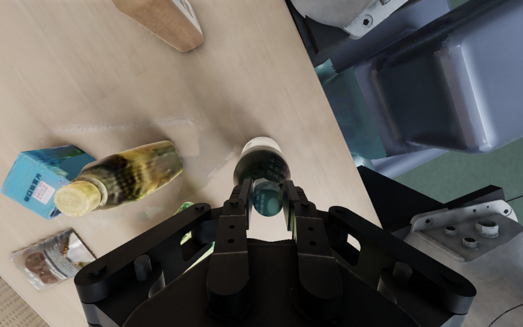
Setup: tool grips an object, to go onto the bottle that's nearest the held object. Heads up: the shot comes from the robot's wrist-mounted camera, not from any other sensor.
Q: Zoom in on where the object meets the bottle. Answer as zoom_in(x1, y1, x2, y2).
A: zoom_in(220, 130, 320, 230)
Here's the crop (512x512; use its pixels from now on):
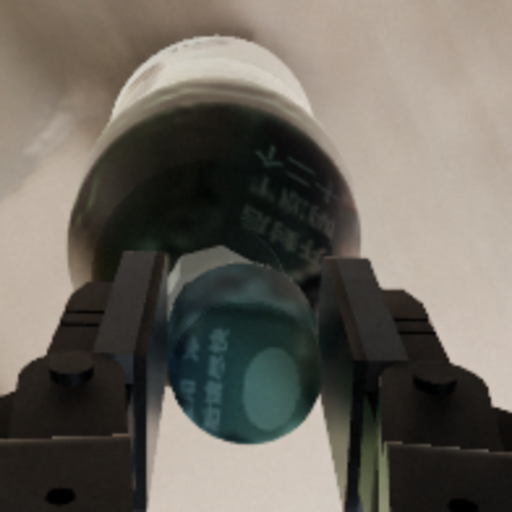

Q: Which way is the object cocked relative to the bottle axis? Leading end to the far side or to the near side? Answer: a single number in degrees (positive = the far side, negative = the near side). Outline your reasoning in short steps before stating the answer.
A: If it were straight, the object would be seen about 22° from end-on
It's seen about 27° from end-on
Its tail end leans 27 - 22 = 5° to the far side, so its leading end points to the near side
Answer: -5

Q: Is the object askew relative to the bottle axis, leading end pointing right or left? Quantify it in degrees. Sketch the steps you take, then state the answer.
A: Leading end at (242, 331)
10 mm back along its center line: (244, 361)
If it were straight, that would be at (245, 356)
The difference has a component of 0.6 px left
At about 6.68 px/mm, that's 0.6 / 6.68 = 0.1 mm
Its tail end leans asin(0.1 / 10) = 1° that way, so its leading end points right
Answer: right, 1 degree

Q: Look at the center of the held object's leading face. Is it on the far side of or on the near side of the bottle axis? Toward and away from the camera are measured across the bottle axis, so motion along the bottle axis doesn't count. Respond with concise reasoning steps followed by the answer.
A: Leading end at (242, 331), bottle at (214, 320)
Gap along the axis ≈ 13.9 mm
Pushed straight on, it lands at (239, 300)
Its miss has a component of 18.4 px to the near side
Scale that way ≈ 5.43 px/mm
Offset = 18.4 / 5.43 = 3.4 mm
Answer: near side
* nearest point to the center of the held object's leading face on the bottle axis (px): (215, 352)
